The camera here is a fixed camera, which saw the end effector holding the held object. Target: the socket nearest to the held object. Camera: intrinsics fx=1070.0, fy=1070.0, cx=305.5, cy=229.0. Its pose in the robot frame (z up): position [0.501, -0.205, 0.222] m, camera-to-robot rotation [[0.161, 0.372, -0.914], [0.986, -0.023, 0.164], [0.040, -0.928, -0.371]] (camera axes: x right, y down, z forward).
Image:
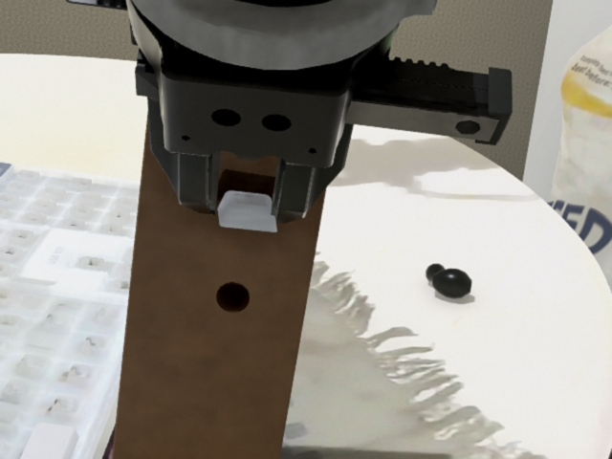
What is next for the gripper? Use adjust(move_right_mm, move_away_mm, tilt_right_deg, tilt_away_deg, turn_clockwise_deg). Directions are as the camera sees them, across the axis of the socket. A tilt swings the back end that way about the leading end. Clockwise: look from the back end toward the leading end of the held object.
adjust(-0.2, -0.6, -8, 4, 0)

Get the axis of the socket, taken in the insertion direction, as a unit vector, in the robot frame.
[-0.98, 0.19, 0.00]

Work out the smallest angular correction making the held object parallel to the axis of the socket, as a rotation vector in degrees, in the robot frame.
[0, 2, -8]

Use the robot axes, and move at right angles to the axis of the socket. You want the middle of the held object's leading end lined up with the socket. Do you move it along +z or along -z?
+z

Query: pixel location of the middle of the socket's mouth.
(248, 189)

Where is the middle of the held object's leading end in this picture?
(246, 201)

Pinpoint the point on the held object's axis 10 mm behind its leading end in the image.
(248, 212)

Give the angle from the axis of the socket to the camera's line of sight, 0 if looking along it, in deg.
20°

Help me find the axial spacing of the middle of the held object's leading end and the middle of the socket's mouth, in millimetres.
8.3 mm

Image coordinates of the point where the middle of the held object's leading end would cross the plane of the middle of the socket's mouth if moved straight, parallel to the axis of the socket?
(248, 191)
